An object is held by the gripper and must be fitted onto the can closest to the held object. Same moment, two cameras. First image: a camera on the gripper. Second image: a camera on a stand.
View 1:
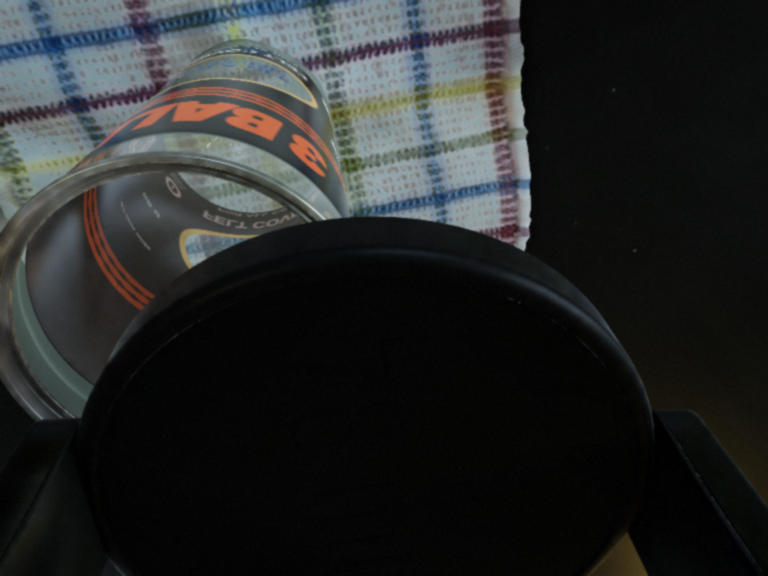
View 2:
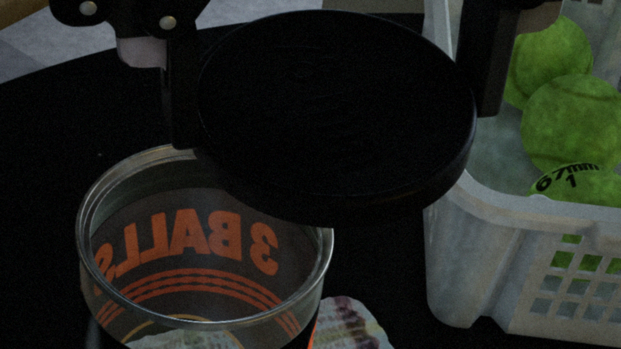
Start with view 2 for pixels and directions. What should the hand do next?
Swing the object's back end 3 deg right and 4 deg away from the camera, pivoting on its leading end. Move the object 31.2 mm left and 9.7 mm towards the camera. Then guide it straight on.
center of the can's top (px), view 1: x=187, y=340
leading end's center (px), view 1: x=369, y=455
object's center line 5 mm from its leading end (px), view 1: x=371, y=481
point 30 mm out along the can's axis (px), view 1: x=156, y=445
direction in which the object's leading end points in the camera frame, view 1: [-0.06, -0.51, 0.86]
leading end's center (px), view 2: x=330, y=121
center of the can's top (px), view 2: x=206, y=225
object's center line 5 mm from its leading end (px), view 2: x=331, y=108
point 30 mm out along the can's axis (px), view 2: x=212, y=148
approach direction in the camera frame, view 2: [-0.12, 0.73, 0.67]
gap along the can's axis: 36.7 mm
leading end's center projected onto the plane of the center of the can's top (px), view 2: x=314, y=215
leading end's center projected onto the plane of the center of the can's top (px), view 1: x=351, y=327

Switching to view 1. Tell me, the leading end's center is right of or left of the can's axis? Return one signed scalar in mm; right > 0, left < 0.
32.2

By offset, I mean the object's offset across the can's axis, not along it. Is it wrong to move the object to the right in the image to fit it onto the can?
Yes
